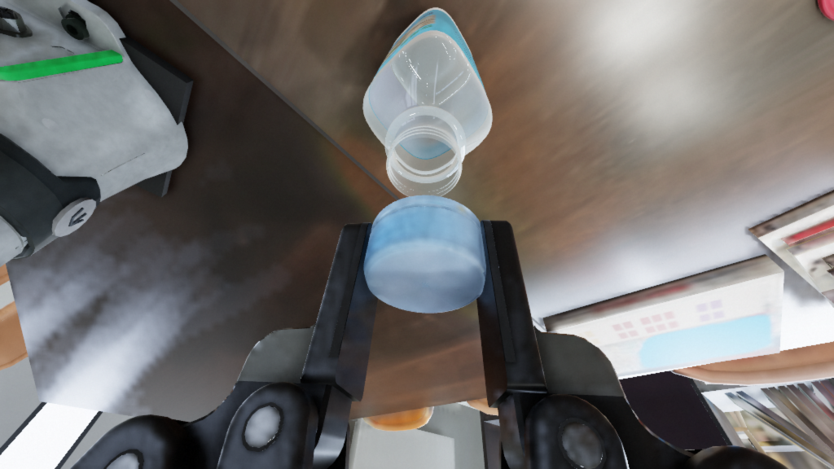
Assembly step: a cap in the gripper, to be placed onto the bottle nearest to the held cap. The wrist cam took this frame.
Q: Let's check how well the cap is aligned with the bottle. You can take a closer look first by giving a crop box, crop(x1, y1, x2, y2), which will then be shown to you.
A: crop(340, 120, 570, 350)
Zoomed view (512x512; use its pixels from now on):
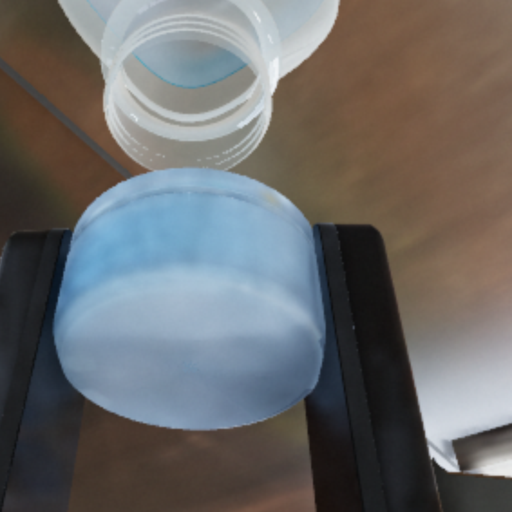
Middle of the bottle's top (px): (186, 113)
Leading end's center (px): (193, 262)
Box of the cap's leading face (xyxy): [71, 165, 318, 334]
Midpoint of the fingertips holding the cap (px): (192, 269)
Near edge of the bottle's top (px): (190, 32)
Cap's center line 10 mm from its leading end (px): (190, 325)
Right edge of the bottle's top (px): (271, 118)
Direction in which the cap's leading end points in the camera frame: [0.06, -0.72, 0.69]
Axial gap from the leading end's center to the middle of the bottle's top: 30.3 mm
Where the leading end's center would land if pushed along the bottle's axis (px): (199, 128)
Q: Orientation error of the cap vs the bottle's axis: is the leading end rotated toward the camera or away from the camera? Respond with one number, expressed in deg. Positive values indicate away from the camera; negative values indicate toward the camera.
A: -1.0
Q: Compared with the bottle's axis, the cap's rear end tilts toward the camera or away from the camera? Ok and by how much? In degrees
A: Away, 1.0°
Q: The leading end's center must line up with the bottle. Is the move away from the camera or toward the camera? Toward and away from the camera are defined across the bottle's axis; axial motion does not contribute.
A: Toward
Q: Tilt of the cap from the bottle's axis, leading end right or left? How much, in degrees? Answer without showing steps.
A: Right, 0.2°
